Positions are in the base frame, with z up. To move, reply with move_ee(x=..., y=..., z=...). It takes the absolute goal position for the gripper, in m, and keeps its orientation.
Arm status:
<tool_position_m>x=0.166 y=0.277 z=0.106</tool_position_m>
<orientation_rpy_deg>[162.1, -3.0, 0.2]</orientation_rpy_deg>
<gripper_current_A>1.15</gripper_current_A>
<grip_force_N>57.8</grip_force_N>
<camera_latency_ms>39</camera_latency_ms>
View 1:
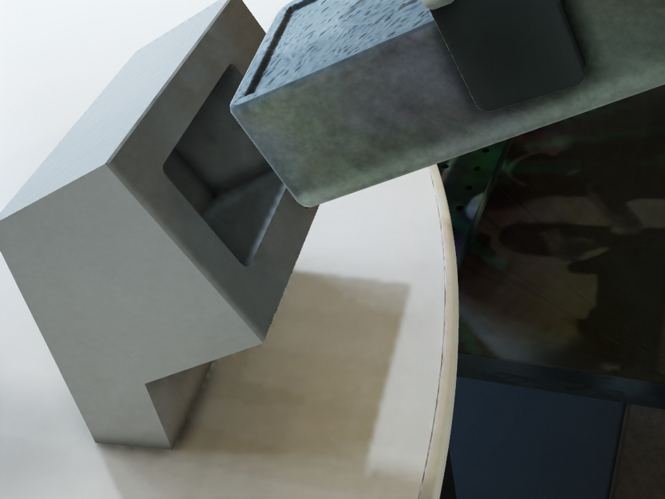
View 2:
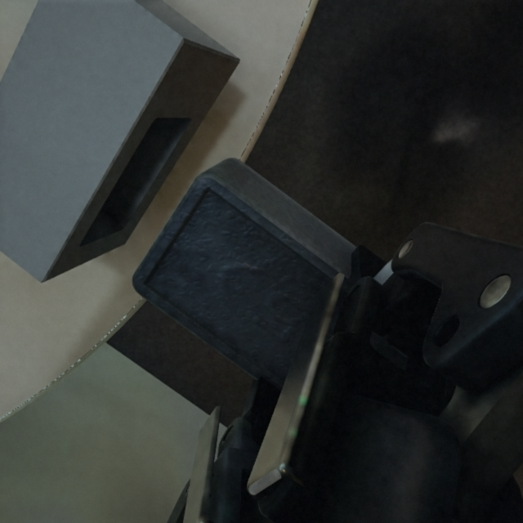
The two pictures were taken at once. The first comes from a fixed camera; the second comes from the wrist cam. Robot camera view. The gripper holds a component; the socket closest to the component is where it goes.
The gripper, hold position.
move_ee(x=0.166, y=0.277, z=0.106)
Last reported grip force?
57.8 N
